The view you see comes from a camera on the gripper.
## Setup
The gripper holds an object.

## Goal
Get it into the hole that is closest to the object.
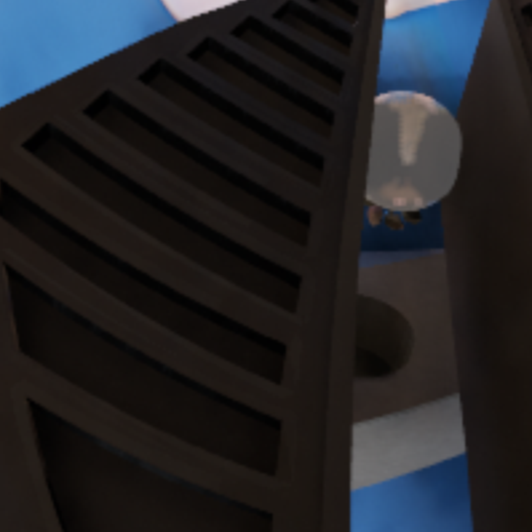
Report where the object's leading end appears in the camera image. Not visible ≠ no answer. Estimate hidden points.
(387, 221)
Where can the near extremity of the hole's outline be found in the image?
(347, 376)
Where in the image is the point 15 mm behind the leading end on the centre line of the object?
(403, 151)
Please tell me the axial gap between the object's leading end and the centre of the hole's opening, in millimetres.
23.1
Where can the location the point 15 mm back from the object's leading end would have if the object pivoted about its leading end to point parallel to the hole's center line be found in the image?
(411, 124)
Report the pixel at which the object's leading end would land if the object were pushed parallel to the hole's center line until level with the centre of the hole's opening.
(360, 335)
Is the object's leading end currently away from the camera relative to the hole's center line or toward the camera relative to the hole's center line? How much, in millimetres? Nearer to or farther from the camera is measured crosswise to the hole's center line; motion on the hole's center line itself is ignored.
0.3 mm toward
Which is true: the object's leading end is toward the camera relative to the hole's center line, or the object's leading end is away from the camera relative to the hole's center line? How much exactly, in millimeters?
0.3 mm toward
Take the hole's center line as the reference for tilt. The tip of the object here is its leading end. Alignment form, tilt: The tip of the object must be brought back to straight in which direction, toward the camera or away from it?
The tip must be brought back 20° toward the camera.
